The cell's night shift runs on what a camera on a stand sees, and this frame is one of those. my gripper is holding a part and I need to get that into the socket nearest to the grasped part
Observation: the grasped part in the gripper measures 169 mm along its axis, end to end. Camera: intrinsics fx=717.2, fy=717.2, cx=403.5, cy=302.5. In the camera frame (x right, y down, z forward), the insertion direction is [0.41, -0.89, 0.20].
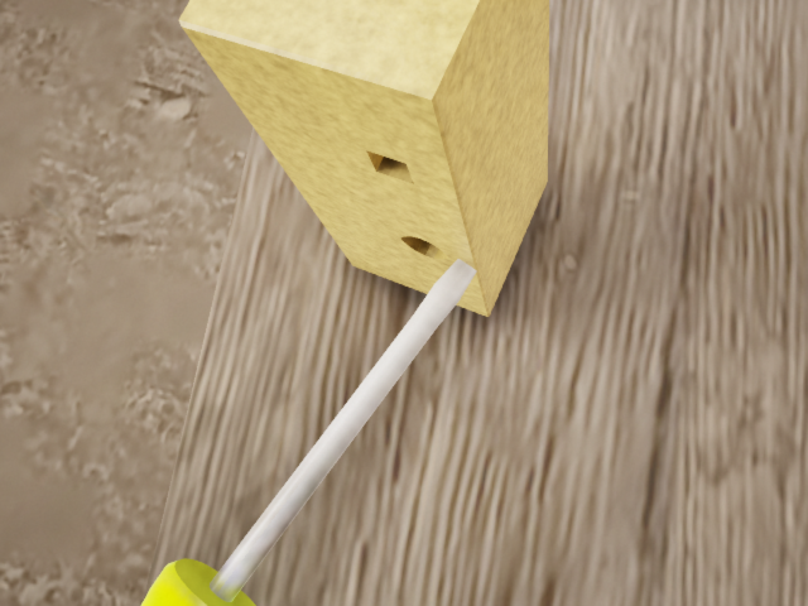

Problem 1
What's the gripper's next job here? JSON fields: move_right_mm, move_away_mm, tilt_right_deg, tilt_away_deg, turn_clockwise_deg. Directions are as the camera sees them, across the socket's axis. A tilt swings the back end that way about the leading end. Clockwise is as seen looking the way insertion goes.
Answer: {"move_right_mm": -9.2, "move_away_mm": 3.4, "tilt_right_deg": 13, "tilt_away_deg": -1, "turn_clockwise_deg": 0}
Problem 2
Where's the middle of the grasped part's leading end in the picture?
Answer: (467, 265)
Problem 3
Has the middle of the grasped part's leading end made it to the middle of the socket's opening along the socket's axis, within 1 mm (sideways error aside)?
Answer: Yes
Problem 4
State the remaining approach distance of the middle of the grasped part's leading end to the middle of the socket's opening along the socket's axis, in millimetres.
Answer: 0.5 mm
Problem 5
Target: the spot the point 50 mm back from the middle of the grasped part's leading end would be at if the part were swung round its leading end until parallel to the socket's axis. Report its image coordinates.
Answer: (360, 505)
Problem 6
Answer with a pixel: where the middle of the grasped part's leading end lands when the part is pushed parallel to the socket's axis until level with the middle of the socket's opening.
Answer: (468, 262)
